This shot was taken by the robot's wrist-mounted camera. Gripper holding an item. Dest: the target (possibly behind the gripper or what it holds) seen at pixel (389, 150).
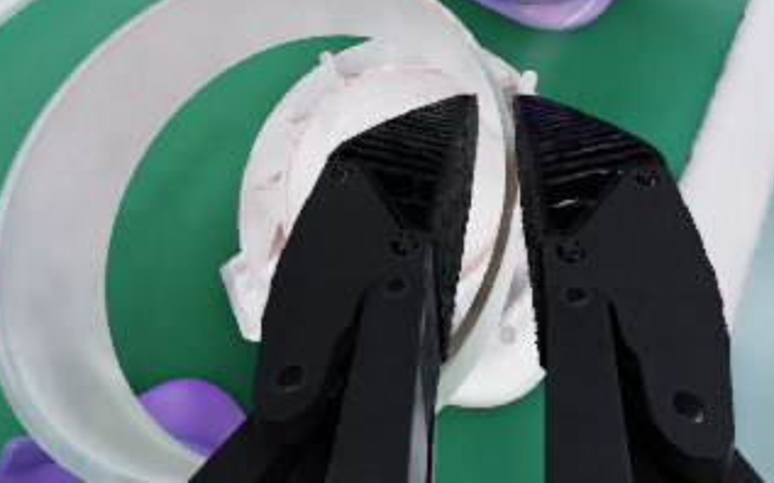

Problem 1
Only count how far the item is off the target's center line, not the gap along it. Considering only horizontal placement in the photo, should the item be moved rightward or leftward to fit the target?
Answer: It should be moved rightward.

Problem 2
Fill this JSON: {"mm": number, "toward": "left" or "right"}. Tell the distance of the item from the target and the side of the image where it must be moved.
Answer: {"mm": 19, "toward": "right"}

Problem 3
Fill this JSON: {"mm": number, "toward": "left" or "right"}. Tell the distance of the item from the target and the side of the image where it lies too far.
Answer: {"mm": 19, "toward": "left"}

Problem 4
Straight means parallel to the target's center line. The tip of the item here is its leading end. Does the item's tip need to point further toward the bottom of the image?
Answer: Yes

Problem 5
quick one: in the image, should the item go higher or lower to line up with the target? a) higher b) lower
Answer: a

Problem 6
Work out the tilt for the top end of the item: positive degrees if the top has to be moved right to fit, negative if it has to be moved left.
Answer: -5°

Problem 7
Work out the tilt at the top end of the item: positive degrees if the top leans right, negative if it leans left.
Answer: +5°
